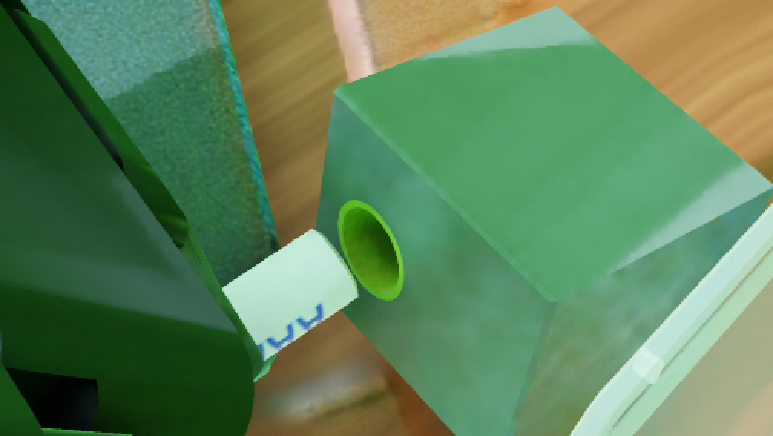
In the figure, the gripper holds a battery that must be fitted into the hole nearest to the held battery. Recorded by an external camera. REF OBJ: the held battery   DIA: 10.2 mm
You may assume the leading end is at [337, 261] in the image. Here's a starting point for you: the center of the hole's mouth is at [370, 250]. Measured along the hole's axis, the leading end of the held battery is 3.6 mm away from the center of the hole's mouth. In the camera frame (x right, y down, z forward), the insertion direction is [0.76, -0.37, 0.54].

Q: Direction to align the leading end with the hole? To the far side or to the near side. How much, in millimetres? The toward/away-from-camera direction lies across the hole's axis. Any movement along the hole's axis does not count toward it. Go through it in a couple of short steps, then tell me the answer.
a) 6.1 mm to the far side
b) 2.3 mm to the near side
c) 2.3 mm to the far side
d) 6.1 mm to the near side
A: Leading end at [337, 261], hole at [370, 250]
Gap along the axis ≈ 3.6 mm
Pushed straight in, it lands at [360, 250]
Its miss has a component of 9.1 px to the far side
Scale that way ≈ 3.89 px/mm
Offset = 9.1 / 3.89 = 2.3 mm
Answer: b
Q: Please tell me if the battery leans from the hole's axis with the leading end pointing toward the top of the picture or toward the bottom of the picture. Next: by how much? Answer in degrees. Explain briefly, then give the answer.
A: Leading end at [337, 261]
10 mm back along its center line: [270, 306]
If it were straight, that would be at [271, 291]
The difference has a component of 13.2 px toward the bottom of the picture
At about 8.19 px/mm, that's 13.2 / 8.19 = 1.6 mm
Its back end leans asin(1.6 / 10) = 9° that way, so its leading end points toward the top of the picture
Answer: Up, 9°
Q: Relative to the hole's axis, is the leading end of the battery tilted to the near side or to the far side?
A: Near side
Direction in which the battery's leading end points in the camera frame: [0.80, -0.55, 0.22]
